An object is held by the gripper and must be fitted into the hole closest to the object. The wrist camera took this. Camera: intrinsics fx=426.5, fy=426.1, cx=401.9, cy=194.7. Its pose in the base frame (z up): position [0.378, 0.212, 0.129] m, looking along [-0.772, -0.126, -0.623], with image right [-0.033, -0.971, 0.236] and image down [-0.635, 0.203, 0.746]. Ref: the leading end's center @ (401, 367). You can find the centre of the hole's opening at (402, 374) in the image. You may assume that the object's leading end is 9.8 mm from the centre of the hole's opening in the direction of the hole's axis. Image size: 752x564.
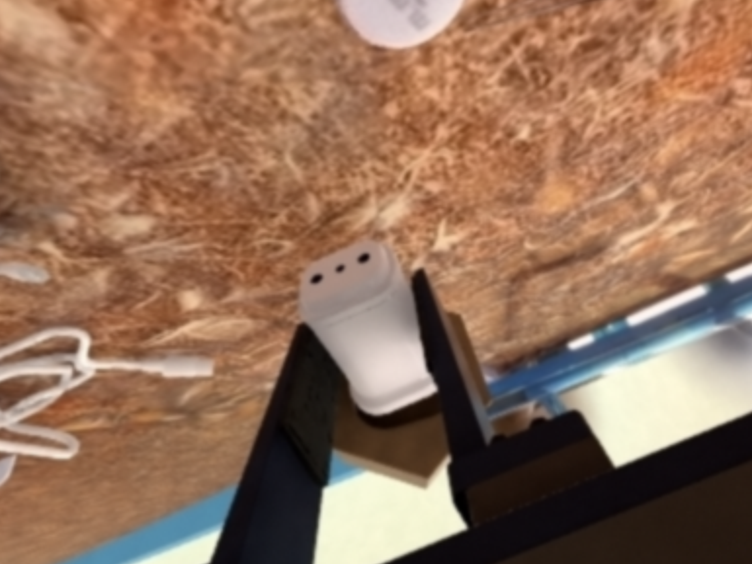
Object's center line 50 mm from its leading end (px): (351, 287)
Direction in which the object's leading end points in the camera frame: [0.36, 0.79, 0.50]
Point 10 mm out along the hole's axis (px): (401, 367)
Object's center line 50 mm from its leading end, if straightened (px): (398, 318)
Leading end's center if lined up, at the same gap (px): (401, 367)
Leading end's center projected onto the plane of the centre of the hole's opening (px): (402, 375)
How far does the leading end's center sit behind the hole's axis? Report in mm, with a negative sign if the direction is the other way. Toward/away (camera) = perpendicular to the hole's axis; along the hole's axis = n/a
-0.2
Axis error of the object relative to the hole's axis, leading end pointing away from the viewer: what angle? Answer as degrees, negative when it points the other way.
-19
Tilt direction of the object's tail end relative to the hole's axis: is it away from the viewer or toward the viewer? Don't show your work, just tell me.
Away
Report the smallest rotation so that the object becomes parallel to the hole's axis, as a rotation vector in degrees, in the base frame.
[0, -21, -16]
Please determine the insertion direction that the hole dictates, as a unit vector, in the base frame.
[-1.00, 0.01, 0.00]
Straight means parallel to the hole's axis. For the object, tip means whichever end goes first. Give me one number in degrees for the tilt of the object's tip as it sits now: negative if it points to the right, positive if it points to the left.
-19°
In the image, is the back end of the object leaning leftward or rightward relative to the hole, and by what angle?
Leftward, 19°
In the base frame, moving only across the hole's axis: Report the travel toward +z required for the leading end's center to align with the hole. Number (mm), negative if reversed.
-0.2
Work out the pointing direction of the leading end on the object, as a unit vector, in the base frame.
[-0.90, -0.25, 0.36]
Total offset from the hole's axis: 0.3 mm
